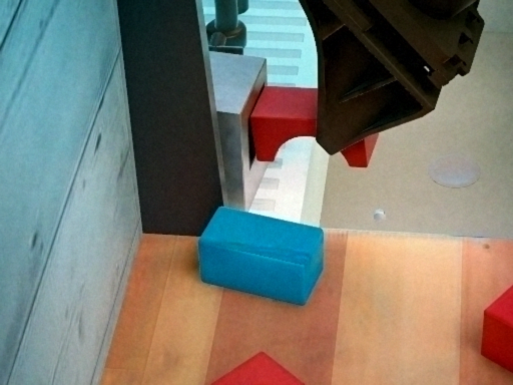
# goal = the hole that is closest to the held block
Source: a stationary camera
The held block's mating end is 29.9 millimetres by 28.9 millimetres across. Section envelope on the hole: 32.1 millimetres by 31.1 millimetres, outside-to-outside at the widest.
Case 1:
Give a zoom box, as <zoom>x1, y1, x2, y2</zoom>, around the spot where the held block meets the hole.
<zoom>230, 50, 390, 210</zoom>
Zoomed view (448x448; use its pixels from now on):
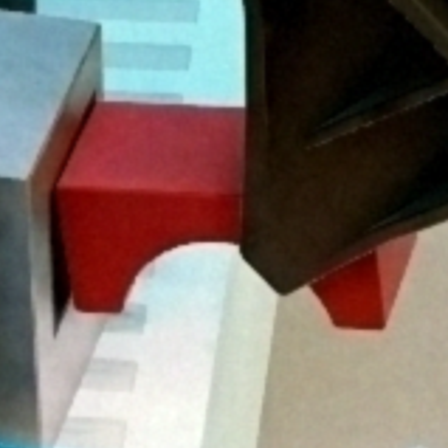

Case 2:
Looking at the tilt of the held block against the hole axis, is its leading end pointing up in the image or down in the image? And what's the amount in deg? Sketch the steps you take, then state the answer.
Leading end at (84, 205)
30 mm back along its center line: (238, 212)
If it were straight, that would be at (239, 226)
The difference has a component of 12.9 px up in the image
At about 5.36 px/mm, that's 12.9 / 5.36 = 2.4 mm
Its tail end leans asin(2.4 / 30) = 5° that way, so its leading end points down in the image
So: Down, 5°

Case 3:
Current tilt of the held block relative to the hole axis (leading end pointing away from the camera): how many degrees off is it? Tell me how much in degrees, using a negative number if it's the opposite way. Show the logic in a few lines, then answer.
If it were straight, the held block would be seen about 77° from end-on
It's seen about 73° from end-on
Its tail end leans 77 - 73 = 4° towards the camera, so its leading end points away from the camera
So: 4
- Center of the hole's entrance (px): (74, 213)
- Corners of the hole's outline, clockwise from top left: (94, 98), (98, 229), (55, 328), (49, 196)
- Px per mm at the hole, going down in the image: 5.3
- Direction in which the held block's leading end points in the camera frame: [-0.95, -0.06, 0.29]
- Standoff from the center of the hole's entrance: 2.0 mm
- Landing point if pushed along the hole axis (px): (74, 204)
